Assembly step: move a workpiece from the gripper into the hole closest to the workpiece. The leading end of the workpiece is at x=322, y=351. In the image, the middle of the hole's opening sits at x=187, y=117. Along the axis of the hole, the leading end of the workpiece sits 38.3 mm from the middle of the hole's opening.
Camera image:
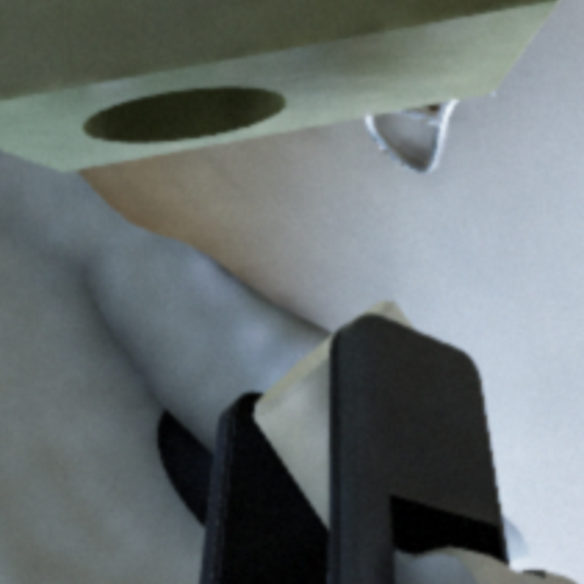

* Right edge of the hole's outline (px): x=286, y=103
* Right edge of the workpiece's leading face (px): x=390, y=295
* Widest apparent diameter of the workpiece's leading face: 182 px
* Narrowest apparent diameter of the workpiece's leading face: 16 px
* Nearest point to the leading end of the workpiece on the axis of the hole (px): x=219, y=371
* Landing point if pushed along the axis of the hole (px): x=281, y=103

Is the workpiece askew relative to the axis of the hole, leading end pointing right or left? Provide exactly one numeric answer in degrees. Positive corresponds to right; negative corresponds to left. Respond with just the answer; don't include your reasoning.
-27

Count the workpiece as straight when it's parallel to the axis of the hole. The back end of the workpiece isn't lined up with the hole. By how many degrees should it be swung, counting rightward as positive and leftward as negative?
-27°

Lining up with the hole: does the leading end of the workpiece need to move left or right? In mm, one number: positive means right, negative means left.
-15.1

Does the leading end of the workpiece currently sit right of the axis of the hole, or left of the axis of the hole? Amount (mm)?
15.1 mm right
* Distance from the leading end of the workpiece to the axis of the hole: 15.1 mm
